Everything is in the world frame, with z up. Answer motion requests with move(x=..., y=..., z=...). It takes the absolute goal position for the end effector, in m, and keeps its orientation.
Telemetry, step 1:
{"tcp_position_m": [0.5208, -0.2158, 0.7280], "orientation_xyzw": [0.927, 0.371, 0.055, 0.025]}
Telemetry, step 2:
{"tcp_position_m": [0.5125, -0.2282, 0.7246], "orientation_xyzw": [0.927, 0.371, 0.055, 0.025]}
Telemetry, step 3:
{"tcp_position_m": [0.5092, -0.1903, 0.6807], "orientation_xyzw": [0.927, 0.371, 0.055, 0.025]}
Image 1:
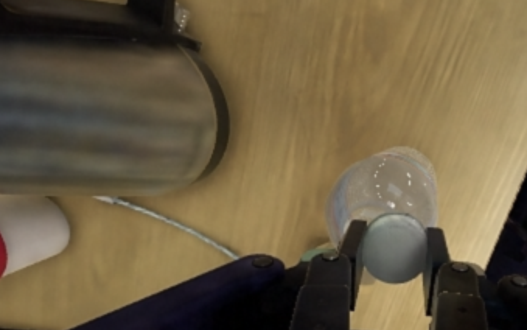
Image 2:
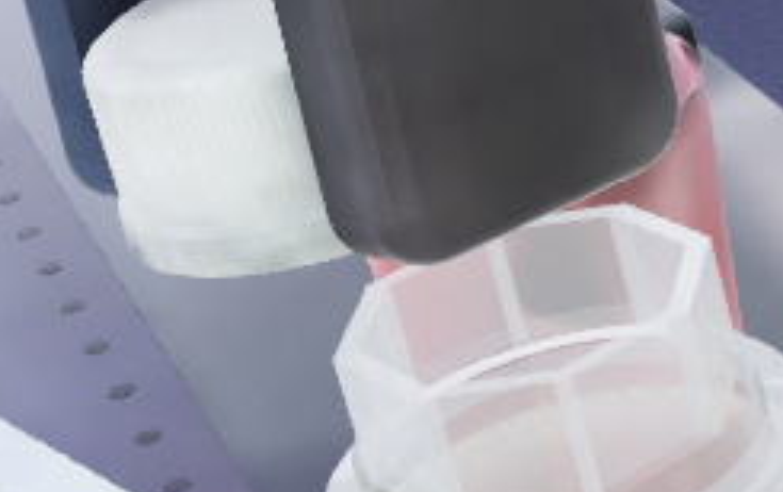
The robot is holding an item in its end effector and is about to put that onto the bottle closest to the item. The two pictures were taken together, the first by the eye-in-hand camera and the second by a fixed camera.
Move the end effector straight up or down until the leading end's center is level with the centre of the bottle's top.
move(x=0.5092, y=-0.1903, z=0.6744)
